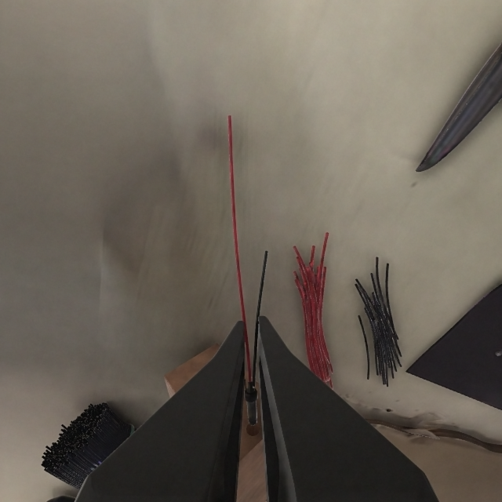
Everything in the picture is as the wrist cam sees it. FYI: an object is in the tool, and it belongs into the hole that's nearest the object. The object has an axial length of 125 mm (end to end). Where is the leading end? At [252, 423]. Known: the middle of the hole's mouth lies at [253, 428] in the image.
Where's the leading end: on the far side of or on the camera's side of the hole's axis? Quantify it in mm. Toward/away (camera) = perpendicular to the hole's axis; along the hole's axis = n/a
Camera's side, 9 mm
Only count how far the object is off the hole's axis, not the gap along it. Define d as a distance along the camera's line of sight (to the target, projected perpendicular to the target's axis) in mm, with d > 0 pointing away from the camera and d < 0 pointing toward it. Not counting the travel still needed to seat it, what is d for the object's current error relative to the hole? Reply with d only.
-9
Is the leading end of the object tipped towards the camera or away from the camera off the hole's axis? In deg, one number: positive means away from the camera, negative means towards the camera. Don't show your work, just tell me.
-19
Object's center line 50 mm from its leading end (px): [246, 308]
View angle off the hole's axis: 31°
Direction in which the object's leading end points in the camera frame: [0.05, 0.99, 0.10]
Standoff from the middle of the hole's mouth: 19 mm
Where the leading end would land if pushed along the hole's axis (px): [255, 449]
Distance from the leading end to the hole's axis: 9 mm
